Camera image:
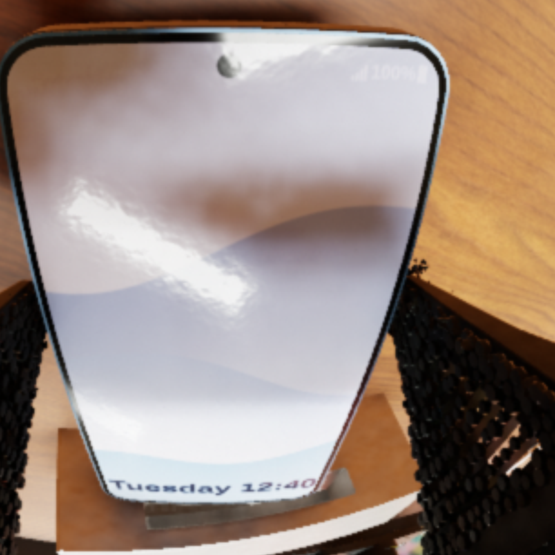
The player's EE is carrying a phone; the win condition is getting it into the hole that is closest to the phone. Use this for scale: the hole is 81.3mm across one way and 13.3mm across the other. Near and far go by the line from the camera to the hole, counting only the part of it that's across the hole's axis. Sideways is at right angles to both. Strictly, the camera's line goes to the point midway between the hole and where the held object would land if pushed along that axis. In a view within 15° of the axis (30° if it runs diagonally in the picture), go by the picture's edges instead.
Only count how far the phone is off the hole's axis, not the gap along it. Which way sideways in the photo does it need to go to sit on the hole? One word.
right
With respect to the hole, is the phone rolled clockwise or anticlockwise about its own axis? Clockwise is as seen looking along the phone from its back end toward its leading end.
Clockwise
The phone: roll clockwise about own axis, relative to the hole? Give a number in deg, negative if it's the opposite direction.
+10
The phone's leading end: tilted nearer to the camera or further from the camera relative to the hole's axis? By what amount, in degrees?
1° nearer
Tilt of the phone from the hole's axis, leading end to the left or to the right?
Right
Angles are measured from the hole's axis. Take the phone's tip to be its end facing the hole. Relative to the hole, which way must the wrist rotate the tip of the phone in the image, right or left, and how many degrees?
Left, 6 degrees
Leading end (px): (210, 495)
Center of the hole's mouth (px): (254, 502)
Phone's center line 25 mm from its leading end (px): (212, 467)
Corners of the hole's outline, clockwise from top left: (143, 498), (346, 466), (356, 493), (146, 530)
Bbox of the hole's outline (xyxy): [143, 466, 356, 530]
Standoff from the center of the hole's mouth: 4.4 mm
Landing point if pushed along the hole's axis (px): (209, 498)
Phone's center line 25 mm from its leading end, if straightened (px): (219, 471)
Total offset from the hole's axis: 16.9 mm
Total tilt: 6°
